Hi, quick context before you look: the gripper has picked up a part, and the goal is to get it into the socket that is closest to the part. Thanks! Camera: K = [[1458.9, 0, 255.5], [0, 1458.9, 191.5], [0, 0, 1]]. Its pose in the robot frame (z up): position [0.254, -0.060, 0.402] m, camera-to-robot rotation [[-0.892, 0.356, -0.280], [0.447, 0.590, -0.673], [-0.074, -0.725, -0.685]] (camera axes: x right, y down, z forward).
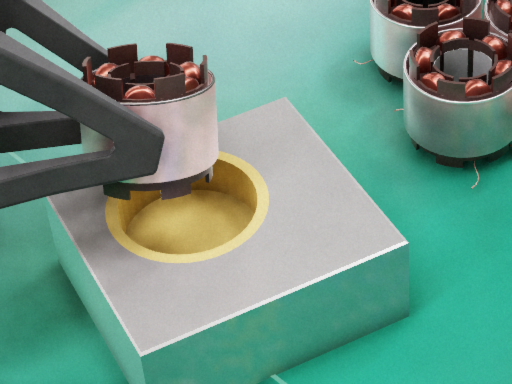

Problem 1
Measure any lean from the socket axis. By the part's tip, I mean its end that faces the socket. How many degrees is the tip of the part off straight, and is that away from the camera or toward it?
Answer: 20°, toward the camera
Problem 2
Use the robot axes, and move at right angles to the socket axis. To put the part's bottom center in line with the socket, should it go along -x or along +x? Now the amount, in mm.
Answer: -x, 10 mm
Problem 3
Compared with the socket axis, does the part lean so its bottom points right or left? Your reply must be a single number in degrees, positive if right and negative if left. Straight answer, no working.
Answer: -5
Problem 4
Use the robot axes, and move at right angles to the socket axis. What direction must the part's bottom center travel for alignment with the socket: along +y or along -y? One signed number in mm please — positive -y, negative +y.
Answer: -3
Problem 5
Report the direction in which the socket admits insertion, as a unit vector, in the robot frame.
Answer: [0.00, 0.00, -1.00]
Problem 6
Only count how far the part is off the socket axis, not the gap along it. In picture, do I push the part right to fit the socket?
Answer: Yes
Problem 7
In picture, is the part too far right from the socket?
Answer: No
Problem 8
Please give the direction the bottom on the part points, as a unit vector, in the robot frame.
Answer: [0.19, 0.30, -0.94]
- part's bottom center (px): (152, 177)
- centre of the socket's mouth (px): (186, 203)
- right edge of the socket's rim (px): (256, 192)
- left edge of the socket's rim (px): (116, 214)
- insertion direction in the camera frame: [0.07, 0.72, 0.68]
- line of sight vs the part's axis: 68°
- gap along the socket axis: 14 mm
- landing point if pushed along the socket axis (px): (157, 208)
